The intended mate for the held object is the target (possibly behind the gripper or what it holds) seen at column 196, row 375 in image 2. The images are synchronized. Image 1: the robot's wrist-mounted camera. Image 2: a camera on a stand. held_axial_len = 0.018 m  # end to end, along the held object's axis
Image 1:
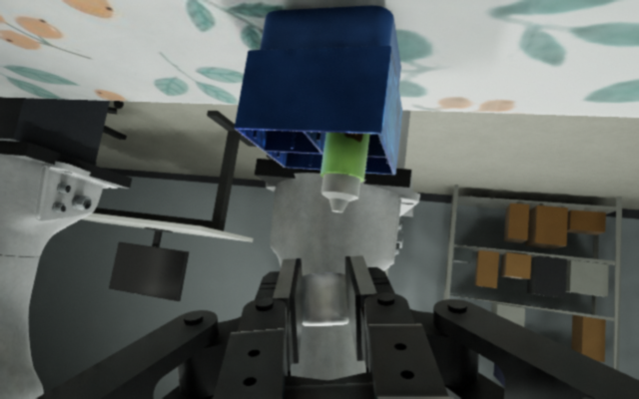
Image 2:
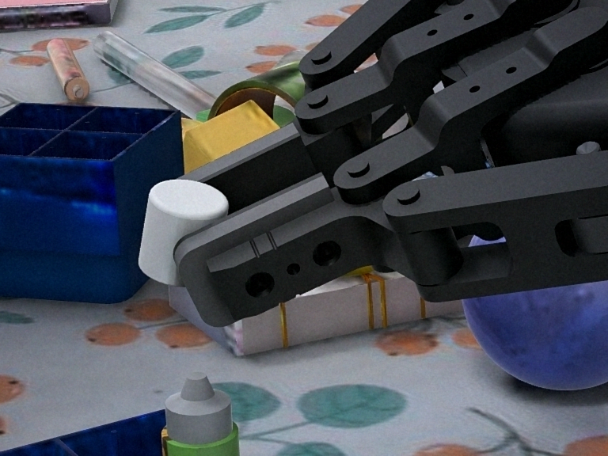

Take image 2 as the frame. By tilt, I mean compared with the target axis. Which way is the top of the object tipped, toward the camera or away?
toward
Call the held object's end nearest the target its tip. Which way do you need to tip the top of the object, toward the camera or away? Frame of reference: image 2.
away
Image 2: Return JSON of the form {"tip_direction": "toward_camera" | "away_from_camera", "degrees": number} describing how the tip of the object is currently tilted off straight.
{"tip_direction": "away_from_camera", "degrees": 8}
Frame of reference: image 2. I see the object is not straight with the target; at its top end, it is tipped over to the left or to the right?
It is tipped to the right.
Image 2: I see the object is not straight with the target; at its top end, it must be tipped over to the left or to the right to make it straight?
It must be tipped to the left.
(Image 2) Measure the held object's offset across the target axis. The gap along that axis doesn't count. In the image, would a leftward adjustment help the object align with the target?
No
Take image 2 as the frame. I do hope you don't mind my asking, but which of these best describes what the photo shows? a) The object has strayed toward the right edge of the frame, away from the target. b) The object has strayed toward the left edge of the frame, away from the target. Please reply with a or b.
b
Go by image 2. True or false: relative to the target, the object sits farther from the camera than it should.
True
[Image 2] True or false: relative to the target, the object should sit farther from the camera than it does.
False
